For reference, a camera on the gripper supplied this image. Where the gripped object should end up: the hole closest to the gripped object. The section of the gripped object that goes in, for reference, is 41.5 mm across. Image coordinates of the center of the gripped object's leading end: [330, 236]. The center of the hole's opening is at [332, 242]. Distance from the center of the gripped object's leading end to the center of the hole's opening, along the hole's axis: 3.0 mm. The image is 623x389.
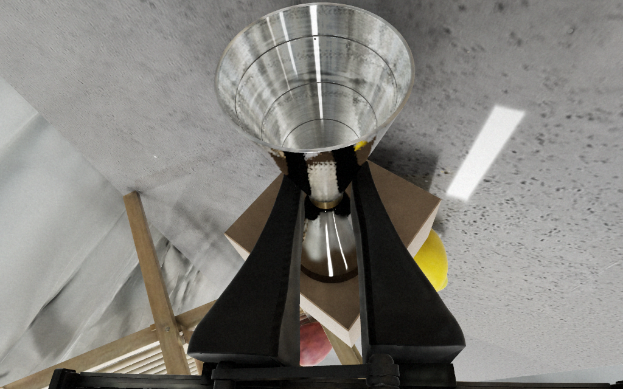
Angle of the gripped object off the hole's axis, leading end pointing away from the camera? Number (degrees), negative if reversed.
+4

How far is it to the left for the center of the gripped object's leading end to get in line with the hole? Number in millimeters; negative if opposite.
-0.1

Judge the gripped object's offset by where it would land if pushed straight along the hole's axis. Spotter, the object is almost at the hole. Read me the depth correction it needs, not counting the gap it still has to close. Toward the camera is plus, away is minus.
+2.1 mm

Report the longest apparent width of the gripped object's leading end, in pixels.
81 px

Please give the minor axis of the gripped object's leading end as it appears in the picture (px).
76 px

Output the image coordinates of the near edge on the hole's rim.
[339, 282]

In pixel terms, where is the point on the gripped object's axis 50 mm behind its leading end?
[325, 191]

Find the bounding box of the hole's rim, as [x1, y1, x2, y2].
[290, 205, 374, 283]

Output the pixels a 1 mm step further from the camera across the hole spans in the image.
1.8

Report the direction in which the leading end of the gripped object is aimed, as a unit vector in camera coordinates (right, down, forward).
[0.09, 0.45, 0.89]

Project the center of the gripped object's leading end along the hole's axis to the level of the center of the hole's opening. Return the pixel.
[331, 238]

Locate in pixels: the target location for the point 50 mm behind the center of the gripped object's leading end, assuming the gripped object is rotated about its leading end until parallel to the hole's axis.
[320, 183]

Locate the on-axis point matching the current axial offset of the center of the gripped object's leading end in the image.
[331, 239]
